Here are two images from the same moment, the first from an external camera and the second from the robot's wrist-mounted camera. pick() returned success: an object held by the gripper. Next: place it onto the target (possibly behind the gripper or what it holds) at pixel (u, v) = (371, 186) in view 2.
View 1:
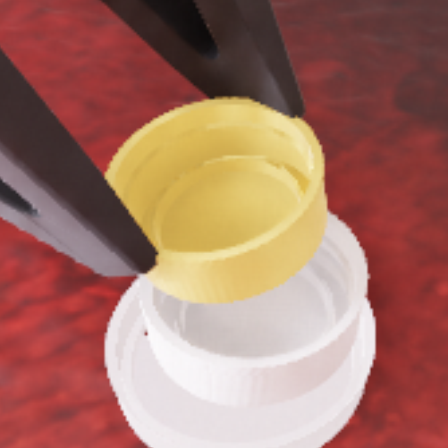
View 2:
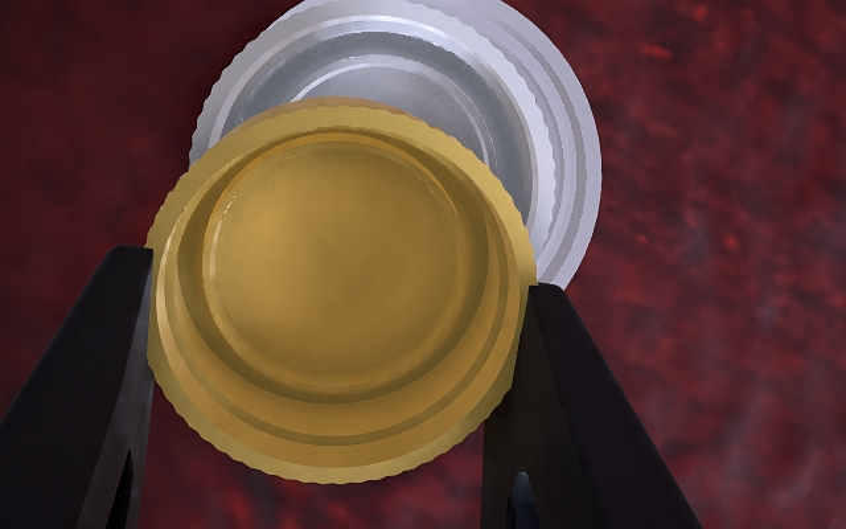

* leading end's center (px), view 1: (233, 227)
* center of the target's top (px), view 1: (256, 273)
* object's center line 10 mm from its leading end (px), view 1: (218, 187)
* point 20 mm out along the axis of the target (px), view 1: (255, 187)
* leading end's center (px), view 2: (335, 257)
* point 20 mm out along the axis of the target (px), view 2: (356, 210)
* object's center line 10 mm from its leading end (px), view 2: (340, 293)
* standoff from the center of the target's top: 4.2 mm
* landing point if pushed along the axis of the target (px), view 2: (339, 250)
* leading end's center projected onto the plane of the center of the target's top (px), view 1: (233, 245)

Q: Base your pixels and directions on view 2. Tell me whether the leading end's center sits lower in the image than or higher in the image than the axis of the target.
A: lower

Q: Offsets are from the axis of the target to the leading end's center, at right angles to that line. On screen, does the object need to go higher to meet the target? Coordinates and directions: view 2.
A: Yes

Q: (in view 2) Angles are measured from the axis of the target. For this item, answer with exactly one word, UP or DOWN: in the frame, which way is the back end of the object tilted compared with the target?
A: DOWN

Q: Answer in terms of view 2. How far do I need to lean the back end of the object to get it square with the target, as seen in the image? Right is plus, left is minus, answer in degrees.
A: -7°

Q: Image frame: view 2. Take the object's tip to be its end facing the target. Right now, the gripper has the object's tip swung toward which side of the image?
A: Left

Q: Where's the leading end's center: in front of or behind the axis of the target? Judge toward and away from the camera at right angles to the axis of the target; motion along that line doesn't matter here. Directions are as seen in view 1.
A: behind

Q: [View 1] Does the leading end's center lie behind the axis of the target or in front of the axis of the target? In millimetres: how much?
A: behind, 6.0 mm
